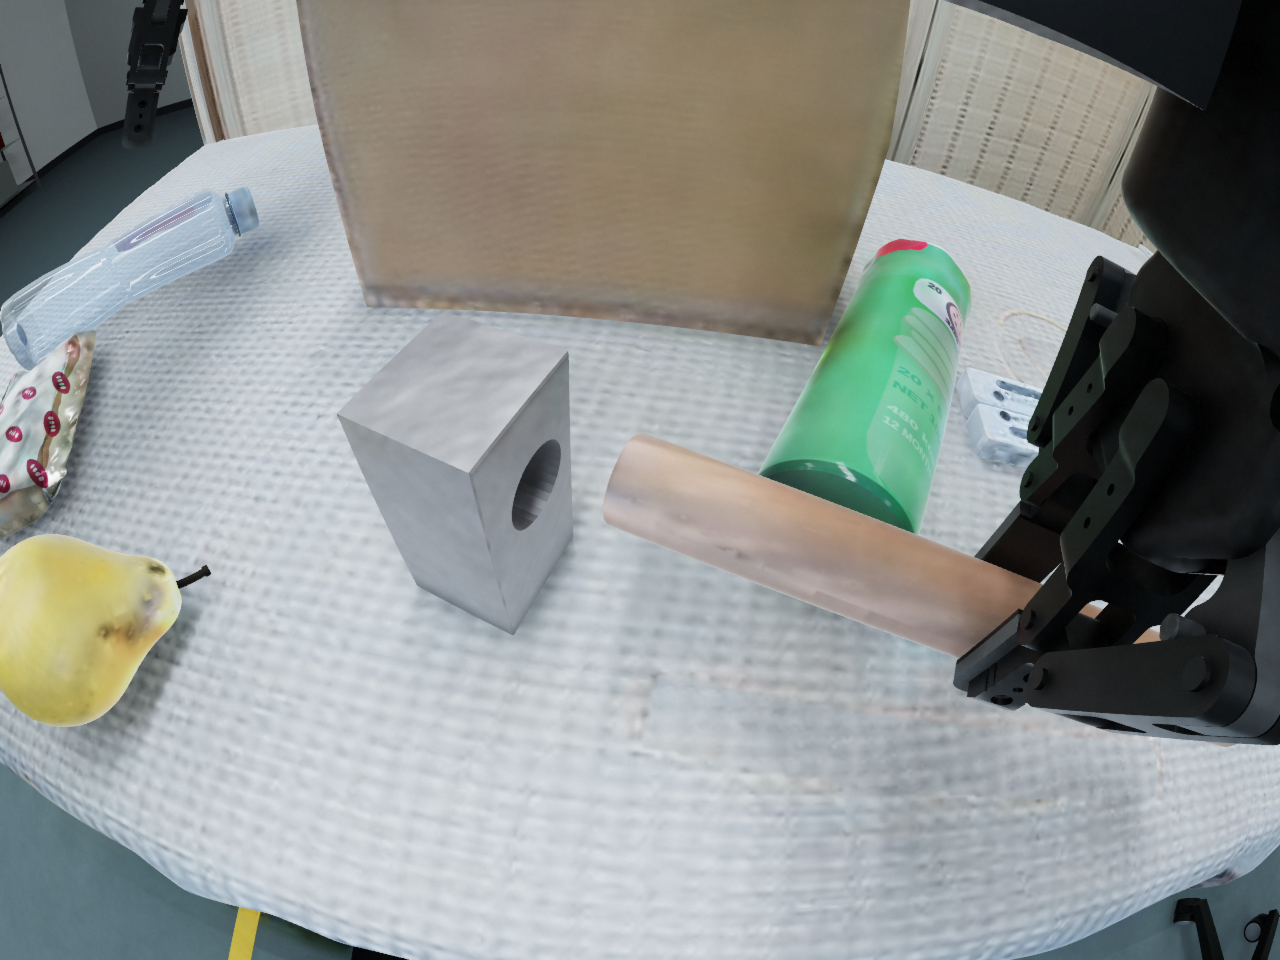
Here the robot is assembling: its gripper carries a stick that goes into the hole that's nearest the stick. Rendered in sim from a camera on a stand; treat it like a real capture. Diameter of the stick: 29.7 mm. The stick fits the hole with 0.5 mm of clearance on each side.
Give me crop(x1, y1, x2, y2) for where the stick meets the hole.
crop(430, 290, 990, 850)
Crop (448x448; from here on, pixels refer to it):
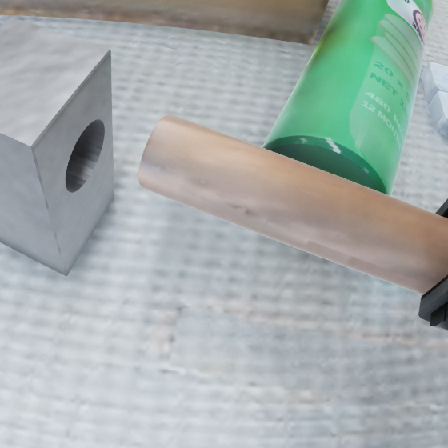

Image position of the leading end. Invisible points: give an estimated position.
[153, 149]

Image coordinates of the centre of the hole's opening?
[85, 156]

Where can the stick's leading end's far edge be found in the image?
[161, 154]

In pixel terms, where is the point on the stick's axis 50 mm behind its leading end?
[279, 197]

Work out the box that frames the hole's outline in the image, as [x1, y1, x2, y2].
[65, 119, 104, 192]

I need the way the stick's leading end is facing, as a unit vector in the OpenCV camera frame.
[-0.91, -0.35, 0.22]

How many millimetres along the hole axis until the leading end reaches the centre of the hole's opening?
24.1 mm

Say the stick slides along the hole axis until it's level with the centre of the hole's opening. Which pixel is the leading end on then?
[97, 127]

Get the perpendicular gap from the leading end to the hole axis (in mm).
11.9 mm
